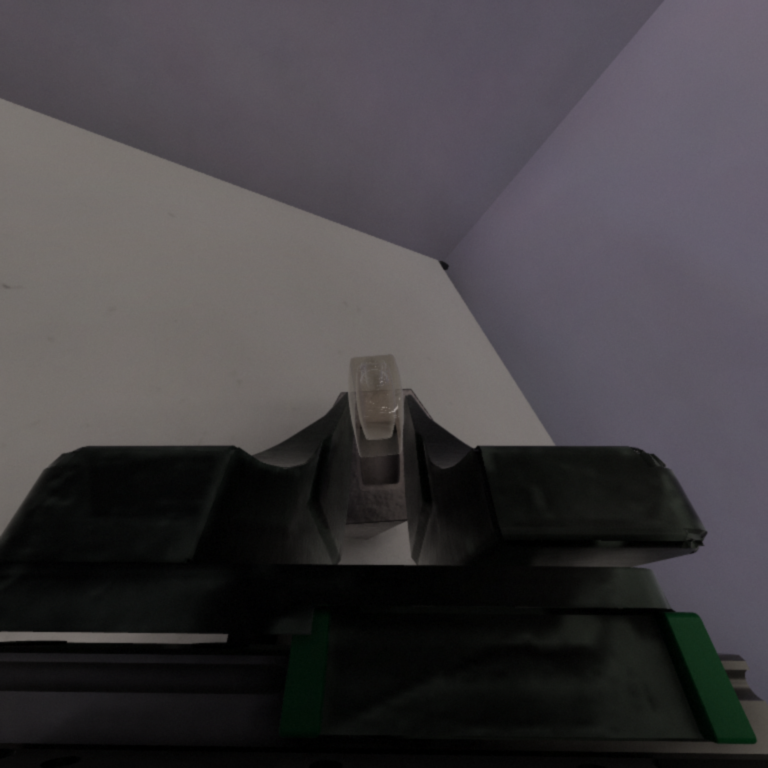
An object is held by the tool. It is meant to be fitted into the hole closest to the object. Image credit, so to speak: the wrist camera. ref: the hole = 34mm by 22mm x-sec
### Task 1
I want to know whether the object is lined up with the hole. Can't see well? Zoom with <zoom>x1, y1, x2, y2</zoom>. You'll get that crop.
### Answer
<zoom>310, 340, 510, 540</zoom>
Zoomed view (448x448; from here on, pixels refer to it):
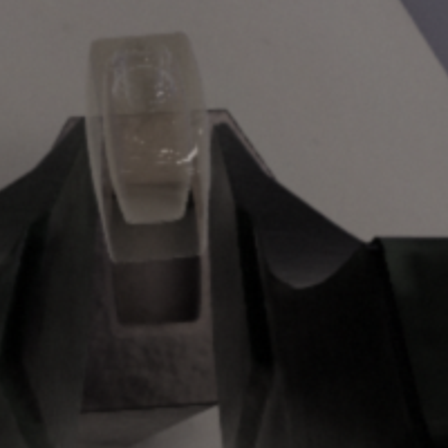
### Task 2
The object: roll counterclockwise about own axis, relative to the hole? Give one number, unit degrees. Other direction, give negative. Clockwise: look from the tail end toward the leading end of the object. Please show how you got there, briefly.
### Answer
Across its leading end, its midline runs from x=102, y=191 to x=200, y=182
Matched to the hole, that would run from x=101, y=190 to x=200, y=184
So it's rolled about 2° counterclockwise
Final answer: 2
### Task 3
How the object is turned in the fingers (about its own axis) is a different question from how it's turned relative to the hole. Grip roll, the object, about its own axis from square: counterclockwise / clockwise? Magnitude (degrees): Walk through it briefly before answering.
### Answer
Across its leading end, its midline runs from x=102, y=191 to x=200, y=182
Square in the fingers, that would run from x=102, y=187 to x=201, y=187
So it's rolled about 6° counterclockwise
Final answer: Counterclockwise, 6°
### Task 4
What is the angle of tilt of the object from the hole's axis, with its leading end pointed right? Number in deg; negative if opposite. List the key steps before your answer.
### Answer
Leading end at x=151, y=187
30 mm back along its center line: x=145, y=112
If it were straight, that would be at x=150, y=154
The difference has a component of 4.9 px left
At about 5.73 px/mm, that's 4.9 / 5.73 = 0.9 mm
Its tail end leans asin(0.9 / 30) = 2° that way, so its leading end points right
Final answer: 2
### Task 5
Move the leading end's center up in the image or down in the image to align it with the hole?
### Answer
Down
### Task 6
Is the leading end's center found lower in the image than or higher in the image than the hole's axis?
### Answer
Higher
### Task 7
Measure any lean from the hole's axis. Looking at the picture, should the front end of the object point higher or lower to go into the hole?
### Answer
higher
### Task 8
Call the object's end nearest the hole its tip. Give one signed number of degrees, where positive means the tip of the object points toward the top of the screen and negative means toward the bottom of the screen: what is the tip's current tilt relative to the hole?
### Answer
-15
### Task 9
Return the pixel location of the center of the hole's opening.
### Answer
x=155, y=251
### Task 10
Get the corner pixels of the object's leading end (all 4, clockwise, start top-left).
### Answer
x=98, y=125, x=191, y=116, x=210, y=256, x=105, y=266
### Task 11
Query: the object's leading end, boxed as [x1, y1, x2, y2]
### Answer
[98, 116, 210, 266]
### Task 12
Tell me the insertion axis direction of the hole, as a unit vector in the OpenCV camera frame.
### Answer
[-0.01, 0.30, 0.95]
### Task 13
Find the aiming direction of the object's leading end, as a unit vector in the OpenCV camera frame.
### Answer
[0.02, 0.54, 0.84]
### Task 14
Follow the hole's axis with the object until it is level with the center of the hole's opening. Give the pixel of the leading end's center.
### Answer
x=152, y=208
